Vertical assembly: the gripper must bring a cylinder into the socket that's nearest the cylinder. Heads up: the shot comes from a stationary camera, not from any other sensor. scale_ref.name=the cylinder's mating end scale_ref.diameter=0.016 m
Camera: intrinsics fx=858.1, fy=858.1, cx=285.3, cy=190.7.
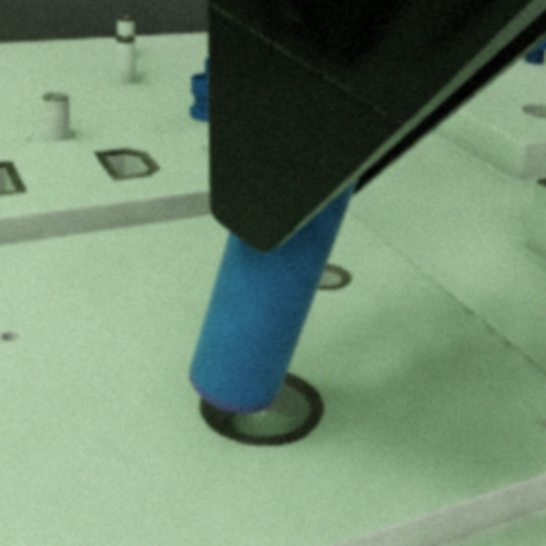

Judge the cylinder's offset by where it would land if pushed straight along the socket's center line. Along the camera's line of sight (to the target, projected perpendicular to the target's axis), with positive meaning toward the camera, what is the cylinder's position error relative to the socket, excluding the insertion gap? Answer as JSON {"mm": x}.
{"mm": 1.9}

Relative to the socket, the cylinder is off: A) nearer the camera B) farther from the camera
A

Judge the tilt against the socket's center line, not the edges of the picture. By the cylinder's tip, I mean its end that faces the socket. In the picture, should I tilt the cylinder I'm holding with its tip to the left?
No

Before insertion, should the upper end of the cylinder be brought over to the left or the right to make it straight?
left

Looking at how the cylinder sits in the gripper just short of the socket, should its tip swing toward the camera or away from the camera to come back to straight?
Its tip should swing 6° toward the camera.
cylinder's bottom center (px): (233, 381)
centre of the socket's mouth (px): (262, 404)
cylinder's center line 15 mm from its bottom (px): (255, 313)
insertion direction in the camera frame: [-0.06, 0.92, 0.40]
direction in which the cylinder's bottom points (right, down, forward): [-0.27, 0.84, 0.47]
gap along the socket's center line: 6.1 mm
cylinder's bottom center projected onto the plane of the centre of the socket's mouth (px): (232, 410)
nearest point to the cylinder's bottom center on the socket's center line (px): (263, 375)
